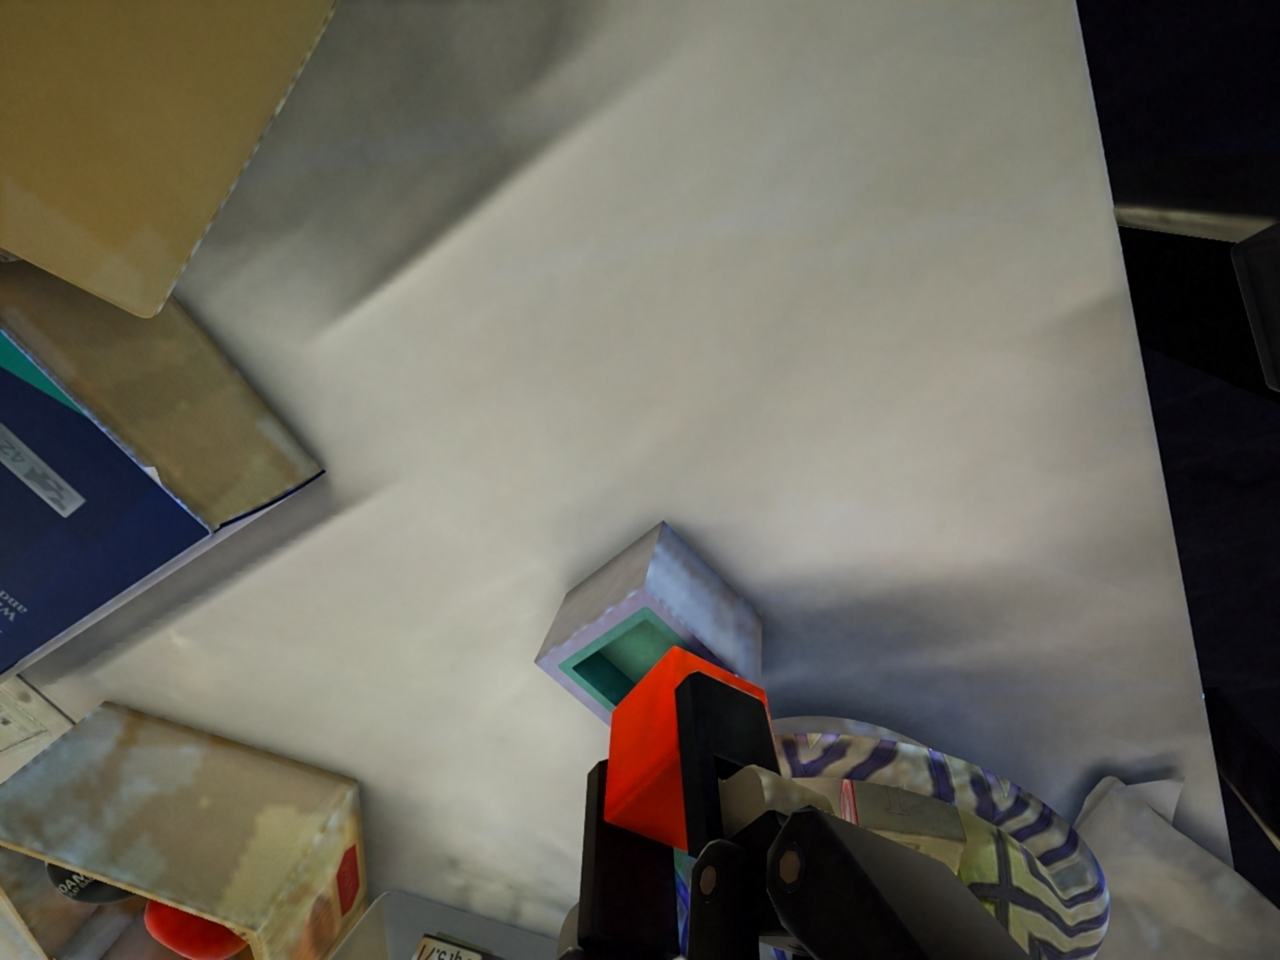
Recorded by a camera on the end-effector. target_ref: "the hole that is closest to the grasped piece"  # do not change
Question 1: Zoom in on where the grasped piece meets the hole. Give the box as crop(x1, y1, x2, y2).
crop(550, 480, 920, 850)
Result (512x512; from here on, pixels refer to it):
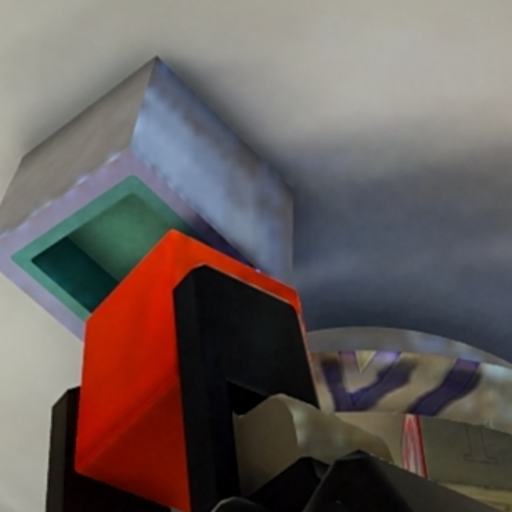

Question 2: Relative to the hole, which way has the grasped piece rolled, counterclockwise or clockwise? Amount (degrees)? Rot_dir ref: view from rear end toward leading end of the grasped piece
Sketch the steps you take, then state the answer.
Across its leading end, its midline runs from (125, 274) to (250, 332)
Matched to the hole, that would run from (135, 266) to (240, 340)
So it's rolled about 12° counterclockwise
Answer: Counterclockwise, 12°

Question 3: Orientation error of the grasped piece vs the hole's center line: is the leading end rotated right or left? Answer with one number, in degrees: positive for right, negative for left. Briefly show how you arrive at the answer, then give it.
Leading end at (189, 304)
10 mm back along its center line: (193, 349)
If it were straight, that would be at (183, 347)
The difference has a component of 10.1 px right
At about 5.58 px/mm, that's 10.1 / 5.58 = 1.8 mm
Its rear end leans asin(1.8 / 10) = 10° that way, so its leading end points left
Answer: -10

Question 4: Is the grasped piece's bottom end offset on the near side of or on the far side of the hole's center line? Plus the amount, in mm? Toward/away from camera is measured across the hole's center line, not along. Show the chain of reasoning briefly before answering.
Leading end at (189, 304), hole at (131, 274)
Gap along the axis ≈ 6.3 mm
Pushed straight in, it lands at (193, 279)
Its miss has a component of 8.2 px to the near side
Scale that way ≈ 3.61 px/mm
Offset = 8.2 / 3.61 = 2.3 mm
Answer: Near side, 2.3 mm

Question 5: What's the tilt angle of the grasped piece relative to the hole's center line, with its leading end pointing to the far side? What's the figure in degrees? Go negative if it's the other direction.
-1

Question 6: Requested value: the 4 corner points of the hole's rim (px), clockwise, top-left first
(29, 260), (132, 191), (238, 288), (130, 347)

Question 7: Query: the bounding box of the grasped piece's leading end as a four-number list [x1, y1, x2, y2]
[83, 226, 298, 373]

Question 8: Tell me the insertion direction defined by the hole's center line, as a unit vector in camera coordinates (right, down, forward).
[0.19, -0.45, 0.87]

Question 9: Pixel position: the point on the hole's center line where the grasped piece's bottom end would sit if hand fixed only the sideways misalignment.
(125, 298)
